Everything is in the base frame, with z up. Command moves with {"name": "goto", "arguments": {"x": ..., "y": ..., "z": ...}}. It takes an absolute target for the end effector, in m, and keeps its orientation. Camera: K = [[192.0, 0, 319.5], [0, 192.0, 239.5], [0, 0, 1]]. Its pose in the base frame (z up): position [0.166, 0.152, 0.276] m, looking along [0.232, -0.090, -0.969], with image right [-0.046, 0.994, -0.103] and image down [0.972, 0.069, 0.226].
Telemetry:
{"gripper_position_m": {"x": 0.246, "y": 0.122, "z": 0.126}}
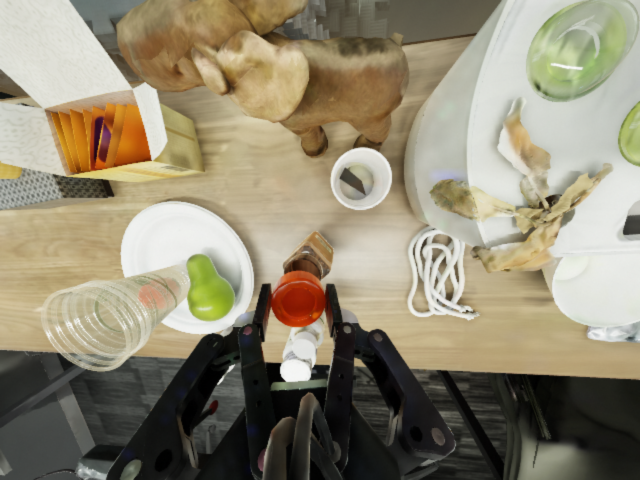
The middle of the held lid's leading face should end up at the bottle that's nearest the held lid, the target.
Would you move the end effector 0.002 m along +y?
{"name": "goto", "arguments": {"x": 0.246, "y": 0.124, "z": 0.126}}
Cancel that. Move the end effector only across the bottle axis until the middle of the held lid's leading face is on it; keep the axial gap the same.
{"name": "goto", "arguments": {"x": 0.239, "y": 0.121, "z": 0.126}}
